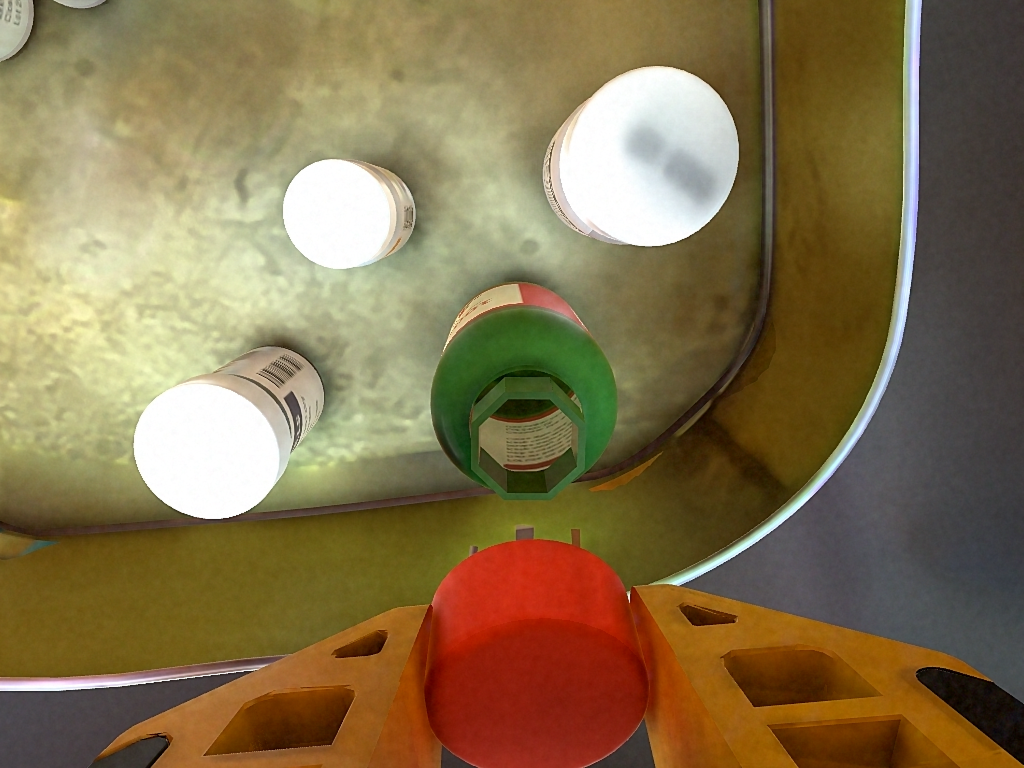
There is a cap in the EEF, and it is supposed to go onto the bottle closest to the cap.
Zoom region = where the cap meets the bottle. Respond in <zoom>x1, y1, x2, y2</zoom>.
<zoom>360, 188, 940, 768</zoom>
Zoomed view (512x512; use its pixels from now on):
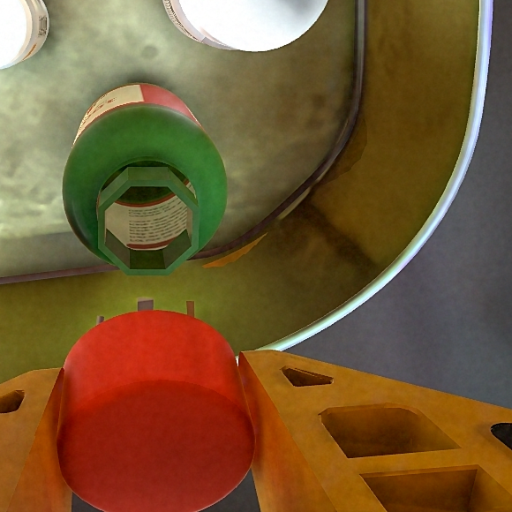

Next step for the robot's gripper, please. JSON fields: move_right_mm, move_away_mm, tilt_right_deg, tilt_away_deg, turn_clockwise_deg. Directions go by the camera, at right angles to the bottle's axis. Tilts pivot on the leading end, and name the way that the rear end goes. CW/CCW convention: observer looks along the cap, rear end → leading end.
{"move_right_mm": 2.2, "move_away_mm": -12.3, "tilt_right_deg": 0, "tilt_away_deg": -12, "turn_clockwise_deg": 0}
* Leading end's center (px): (150, 377)
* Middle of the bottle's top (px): (148, 229)
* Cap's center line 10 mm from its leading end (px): (154, 430)

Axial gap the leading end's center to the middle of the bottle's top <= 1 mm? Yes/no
No
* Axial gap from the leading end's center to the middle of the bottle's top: 33.8 mm
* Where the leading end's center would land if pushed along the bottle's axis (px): (142, 285)
